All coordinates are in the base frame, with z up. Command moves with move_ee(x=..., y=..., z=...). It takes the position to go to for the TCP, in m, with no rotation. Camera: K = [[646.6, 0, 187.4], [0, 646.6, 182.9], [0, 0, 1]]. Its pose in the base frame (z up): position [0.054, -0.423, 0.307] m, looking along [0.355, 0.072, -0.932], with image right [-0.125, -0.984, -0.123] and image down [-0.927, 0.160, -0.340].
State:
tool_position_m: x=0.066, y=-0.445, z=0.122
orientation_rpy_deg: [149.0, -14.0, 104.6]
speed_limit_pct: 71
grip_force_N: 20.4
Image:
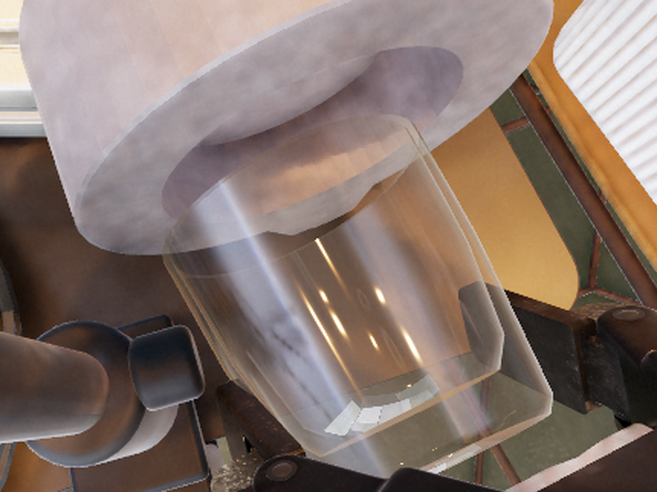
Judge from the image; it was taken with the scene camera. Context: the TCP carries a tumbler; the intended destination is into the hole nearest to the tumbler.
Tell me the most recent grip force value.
20.4 N
